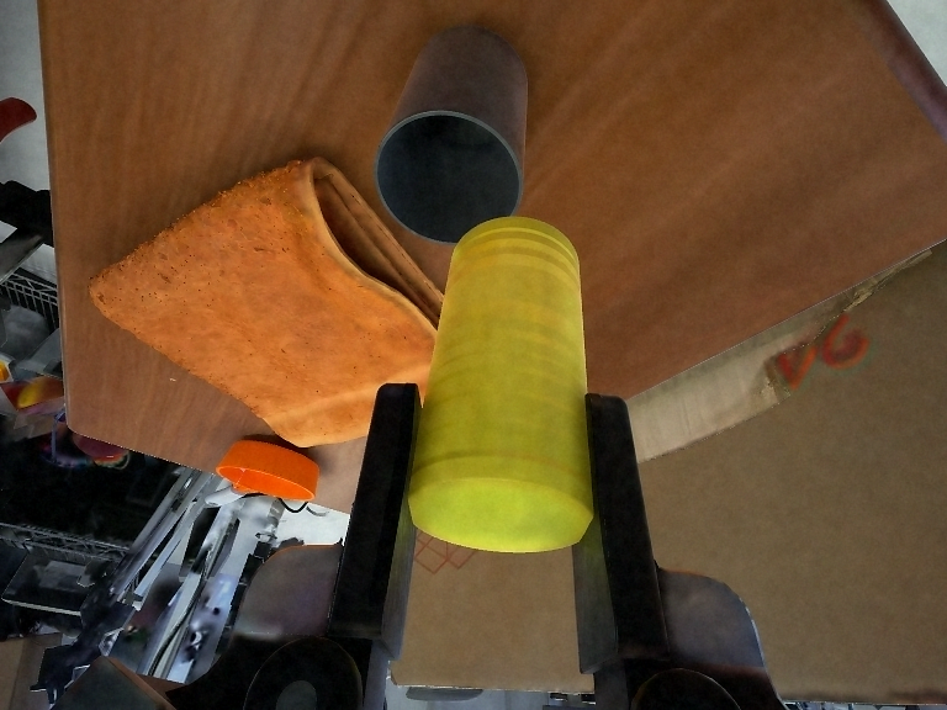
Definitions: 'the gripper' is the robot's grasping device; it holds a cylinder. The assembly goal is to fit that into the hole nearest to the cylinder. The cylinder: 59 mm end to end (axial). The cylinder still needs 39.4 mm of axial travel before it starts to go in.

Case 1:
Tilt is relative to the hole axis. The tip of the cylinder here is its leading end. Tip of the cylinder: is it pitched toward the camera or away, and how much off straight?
Away, 2°

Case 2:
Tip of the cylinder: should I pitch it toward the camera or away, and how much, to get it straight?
Toward, 2°

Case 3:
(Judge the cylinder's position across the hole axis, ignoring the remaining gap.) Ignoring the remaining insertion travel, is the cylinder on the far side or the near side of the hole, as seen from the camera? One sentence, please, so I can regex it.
It is on the near side.

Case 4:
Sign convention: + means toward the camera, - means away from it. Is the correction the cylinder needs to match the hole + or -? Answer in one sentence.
The correction is -.

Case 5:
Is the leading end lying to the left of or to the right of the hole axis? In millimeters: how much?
Right, 20.2 mm
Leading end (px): (514,270)
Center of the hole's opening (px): (447,186)
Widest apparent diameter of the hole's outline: 143 px
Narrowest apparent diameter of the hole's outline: 124 px
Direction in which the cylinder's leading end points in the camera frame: [0.10, -0.77, 0.63]
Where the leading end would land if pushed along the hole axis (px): (520,175)
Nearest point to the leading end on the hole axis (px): (426,279)
